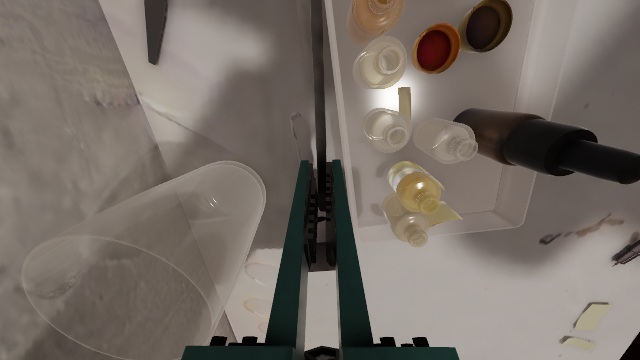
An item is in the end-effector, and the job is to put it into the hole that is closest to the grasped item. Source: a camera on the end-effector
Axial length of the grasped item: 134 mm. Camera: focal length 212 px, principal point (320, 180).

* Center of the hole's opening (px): (318, 219)
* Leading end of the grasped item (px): (323, 211)
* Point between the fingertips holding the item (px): (321, 177)
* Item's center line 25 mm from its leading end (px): (322, 173)
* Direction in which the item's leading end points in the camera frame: [0.04, 0.92, 0.38]
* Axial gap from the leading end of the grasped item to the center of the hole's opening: 7 mm
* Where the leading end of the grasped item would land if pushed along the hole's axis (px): (325, 220)
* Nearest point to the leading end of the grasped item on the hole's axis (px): (316, 210)
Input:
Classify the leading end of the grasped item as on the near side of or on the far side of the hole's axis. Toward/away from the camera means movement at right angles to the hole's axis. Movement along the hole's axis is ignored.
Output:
Near side
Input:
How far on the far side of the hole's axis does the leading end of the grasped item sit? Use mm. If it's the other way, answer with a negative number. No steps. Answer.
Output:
-3
